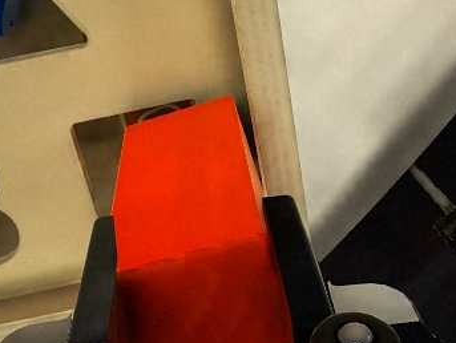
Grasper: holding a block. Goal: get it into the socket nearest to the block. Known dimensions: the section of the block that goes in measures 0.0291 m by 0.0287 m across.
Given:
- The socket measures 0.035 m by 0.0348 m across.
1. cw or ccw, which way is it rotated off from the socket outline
ccw

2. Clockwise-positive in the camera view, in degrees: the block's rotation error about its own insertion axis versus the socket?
-7°

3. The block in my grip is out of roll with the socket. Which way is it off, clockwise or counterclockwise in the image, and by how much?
Counterclockwise, by 7°.

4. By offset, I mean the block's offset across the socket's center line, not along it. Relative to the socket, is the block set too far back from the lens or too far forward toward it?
Too far forward toward the lens, 6.1 mm.

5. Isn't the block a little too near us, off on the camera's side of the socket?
Yes

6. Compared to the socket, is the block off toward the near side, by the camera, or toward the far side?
Toward the near side, 6.1 mm.

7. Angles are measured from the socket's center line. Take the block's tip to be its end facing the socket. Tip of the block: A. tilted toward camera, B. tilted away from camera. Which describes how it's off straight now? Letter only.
A

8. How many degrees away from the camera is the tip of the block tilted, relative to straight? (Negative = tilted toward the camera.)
-4°

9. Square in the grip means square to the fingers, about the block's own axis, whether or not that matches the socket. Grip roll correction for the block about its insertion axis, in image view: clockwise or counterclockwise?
clockwise

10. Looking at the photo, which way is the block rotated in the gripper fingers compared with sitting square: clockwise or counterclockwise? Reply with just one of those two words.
counterclockwise

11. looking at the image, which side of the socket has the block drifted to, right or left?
right

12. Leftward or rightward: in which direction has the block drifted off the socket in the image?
Rightward

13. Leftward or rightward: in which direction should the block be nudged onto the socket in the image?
Leftward
